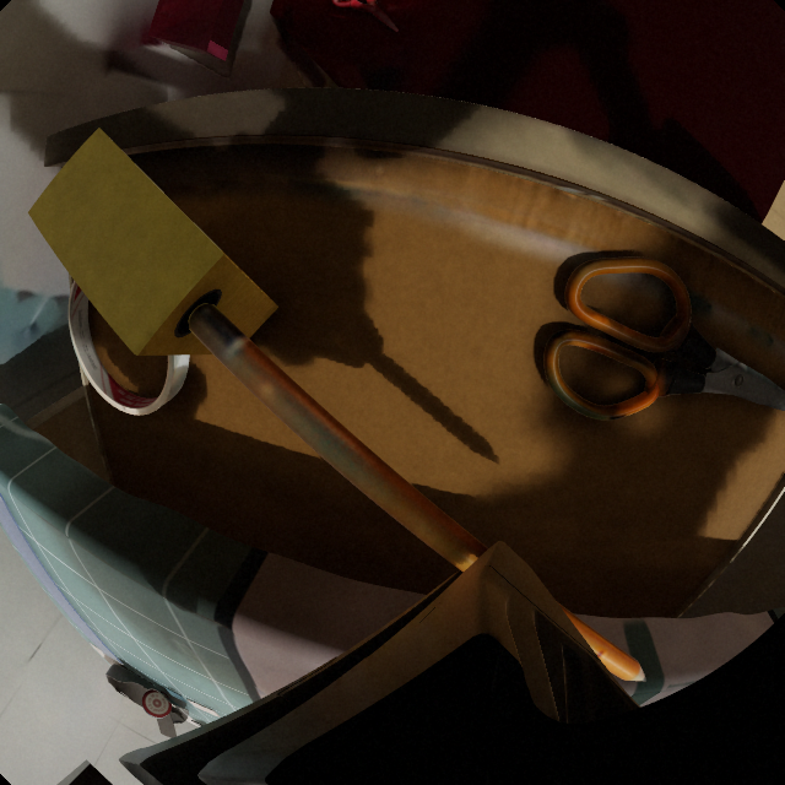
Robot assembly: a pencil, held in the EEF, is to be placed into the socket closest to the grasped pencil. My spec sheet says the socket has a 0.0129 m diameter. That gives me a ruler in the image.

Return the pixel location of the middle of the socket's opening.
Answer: (198, 313)

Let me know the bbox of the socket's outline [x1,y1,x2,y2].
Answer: [177, 292, 218, 334]

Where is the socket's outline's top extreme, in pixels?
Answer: (218, 293)

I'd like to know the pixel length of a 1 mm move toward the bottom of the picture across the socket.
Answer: 4.4

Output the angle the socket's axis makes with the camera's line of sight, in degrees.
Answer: 71°

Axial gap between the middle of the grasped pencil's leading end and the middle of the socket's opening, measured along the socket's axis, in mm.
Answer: 1.5 mm

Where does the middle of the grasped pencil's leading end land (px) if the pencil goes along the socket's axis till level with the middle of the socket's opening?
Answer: (193, 308)

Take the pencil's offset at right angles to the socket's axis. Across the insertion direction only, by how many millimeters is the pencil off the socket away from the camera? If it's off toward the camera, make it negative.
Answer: -4.8 mm

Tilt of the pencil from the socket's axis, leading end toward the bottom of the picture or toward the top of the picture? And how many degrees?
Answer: down, 1°

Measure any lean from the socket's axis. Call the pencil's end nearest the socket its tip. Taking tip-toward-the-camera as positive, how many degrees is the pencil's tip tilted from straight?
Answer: -9 degrees
